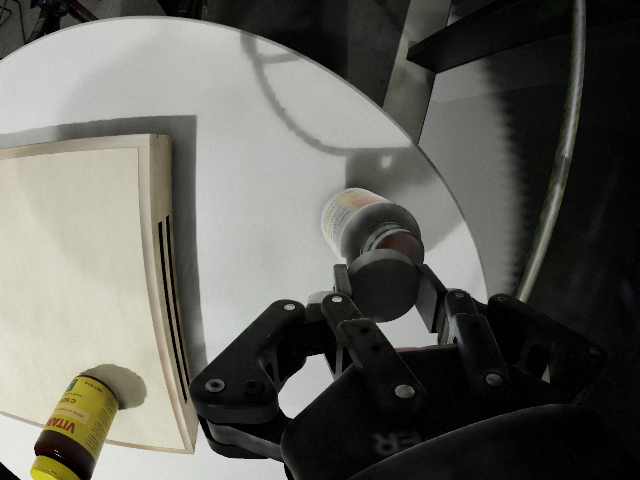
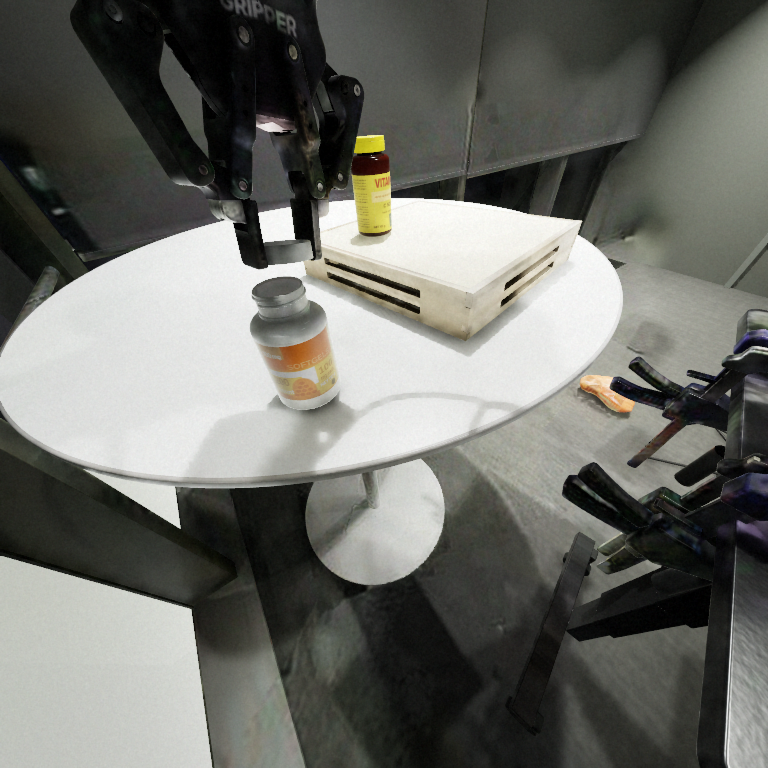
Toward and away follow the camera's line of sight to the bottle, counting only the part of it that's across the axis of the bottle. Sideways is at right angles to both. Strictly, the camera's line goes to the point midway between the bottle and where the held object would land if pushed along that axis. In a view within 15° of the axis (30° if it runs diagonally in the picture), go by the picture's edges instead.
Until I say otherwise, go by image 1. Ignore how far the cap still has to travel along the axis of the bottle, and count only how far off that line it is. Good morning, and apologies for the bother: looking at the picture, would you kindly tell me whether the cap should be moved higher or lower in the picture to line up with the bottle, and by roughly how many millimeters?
Higher, by 16.1 mm
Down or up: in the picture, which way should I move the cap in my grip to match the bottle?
up
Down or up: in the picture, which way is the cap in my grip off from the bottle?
down
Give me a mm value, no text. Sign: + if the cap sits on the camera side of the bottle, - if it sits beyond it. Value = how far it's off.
5.6
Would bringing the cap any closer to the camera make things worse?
Yes
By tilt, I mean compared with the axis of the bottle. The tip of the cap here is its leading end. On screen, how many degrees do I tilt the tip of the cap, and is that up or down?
11°, down
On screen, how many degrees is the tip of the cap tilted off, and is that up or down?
11°, up
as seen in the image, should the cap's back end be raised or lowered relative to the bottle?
it should be raised.
